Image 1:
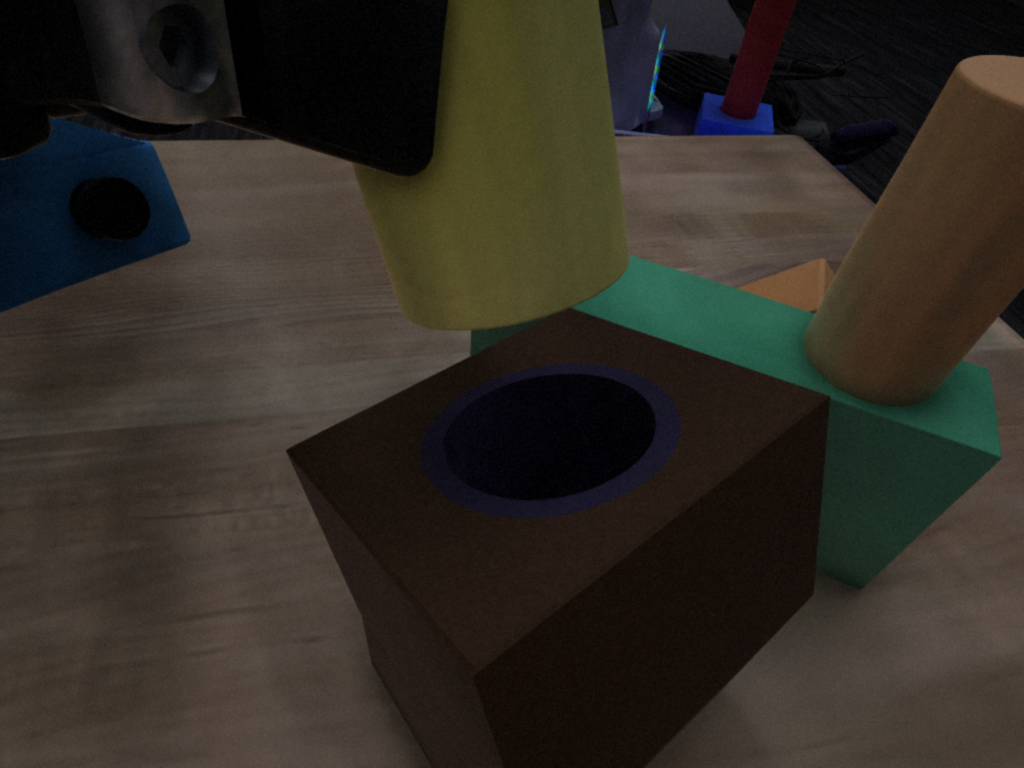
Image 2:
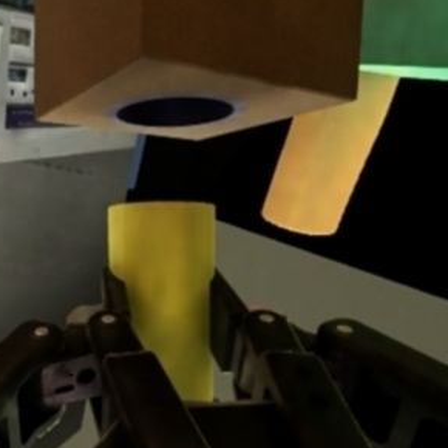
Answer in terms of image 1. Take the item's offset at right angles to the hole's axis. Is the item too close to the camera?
Yes.
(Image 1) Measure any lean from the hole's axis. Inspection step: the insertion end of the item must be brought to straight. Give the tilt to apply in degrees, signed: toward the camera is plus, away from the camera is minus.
-2°
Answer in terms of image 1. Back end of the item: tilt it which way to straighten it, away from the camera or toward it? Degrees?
Toward the camera, 2°
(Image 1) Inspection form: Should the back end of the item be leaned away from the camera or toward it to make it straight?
The back end should be leaned 2° toward the camera.
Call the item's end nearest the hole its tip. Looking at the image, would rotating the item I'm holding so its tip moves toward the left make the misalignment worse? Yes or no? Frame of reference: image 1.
No
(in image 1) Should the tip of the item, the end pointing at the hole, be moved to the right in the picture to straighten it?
No
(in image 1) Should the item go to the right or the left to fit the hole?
It should go to the right.
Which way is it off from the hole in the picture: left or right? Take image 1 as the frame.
Left
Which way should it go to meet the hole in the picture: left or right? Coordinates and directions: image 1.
Right
